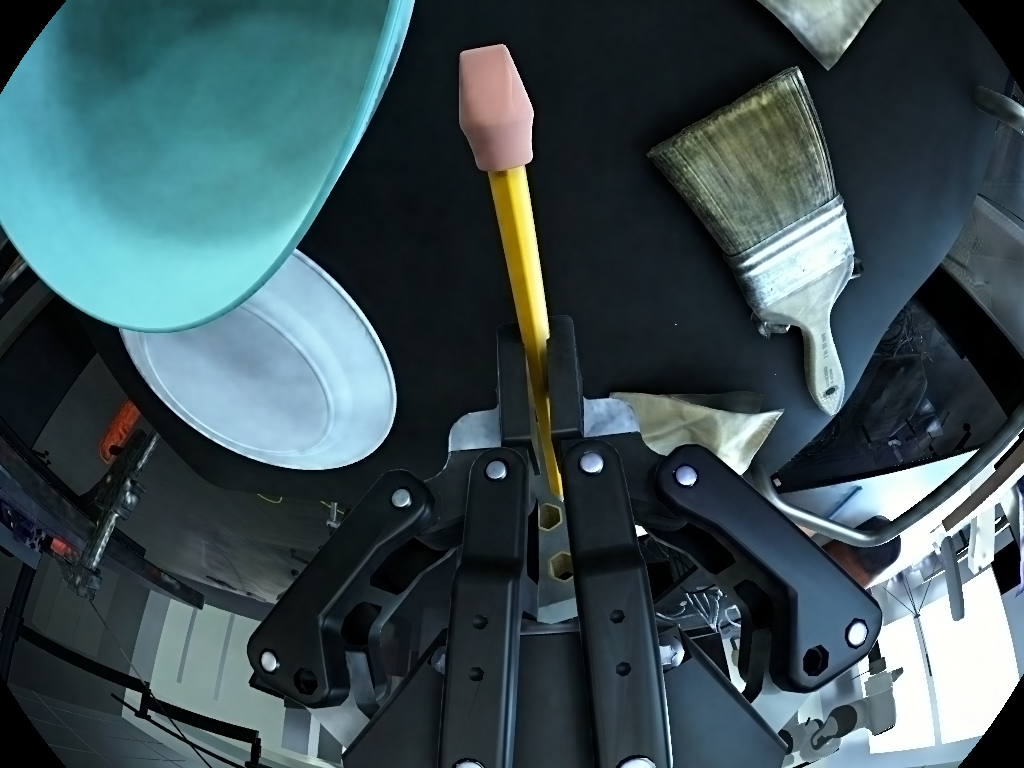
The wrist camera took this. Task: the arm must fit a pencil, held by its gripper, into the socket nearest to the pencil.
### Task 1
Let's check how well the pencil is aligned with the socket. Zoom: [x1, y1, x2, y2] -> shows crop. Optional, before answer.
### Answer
[510, 450, 620, 560]
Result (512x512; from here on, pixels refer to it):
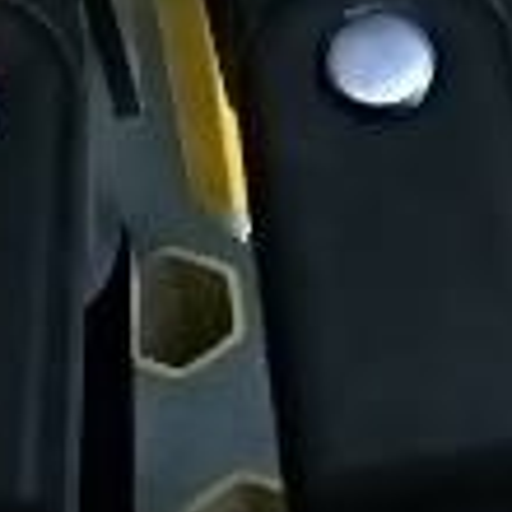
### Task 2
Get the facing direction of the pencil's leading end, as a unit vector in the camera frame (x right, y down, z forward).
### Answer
[0.16, 0.66, 0.73]
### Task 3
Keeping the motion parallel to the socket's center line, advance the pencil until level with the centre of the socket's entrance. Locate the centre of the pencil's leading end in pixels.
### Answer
x=246, y=280
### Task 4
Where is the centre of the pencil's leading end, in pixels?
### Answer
x=238, y=240
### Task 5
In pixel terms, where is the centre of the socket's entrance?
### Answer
x=174, y=311
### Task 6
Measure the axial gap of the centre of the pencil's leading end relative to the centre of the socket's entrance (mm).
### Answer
9
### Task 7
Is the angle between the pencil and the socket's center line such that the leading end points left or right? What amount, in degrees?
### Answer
1 degree left
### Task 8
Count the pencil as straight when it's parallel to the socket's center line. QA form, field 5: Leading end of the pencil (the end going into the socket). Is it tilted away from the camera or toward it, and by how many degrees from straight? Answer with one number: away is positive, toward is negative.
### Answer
3°
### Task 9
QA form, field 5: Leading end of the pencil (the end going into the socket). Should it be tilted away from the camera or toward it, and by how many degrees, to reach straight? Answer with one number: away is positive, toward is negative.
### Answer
-3°
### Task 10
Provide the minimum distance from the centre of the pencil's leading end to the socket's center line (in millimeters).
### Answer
8
